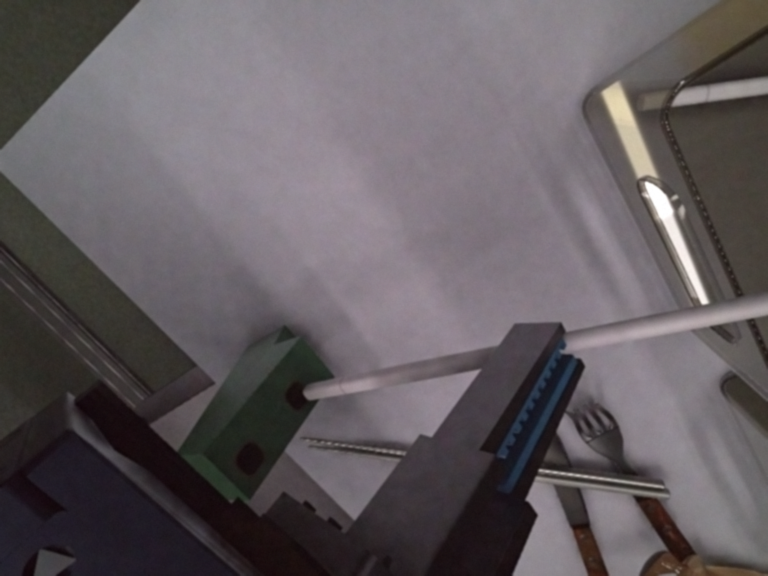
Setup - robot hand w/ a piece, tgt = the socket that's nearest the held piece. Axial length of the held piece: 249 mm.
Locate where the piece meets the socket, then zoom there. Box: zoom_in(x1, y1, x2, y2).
zoom_in(260, 340, 360, 440)
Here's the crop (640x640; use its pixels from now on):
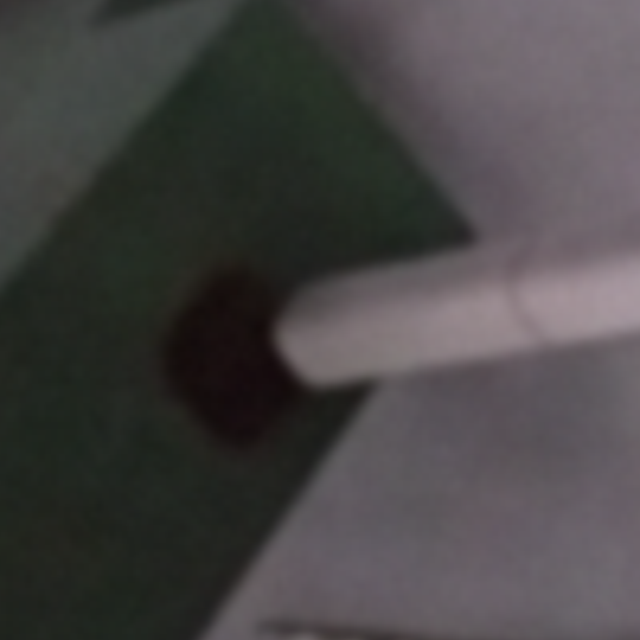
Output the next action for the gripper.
Swing the piece's back end 2.2° toward the viewer, pivoting on its leading end. Move the piece 4.2 mm toward the viewer. Then slide it straight in.
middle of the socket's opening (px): [237, 357]
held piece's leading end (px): [310, 335]
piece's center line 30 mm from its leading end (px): [585, 281]
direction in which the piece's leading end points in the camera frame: [-0.75, 0.27, 0.60]
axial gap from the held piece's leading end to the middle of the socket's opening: 3.8 mm
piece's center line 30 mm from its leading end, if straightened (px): [573, 284]
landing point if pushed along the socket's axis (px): [280, 340]
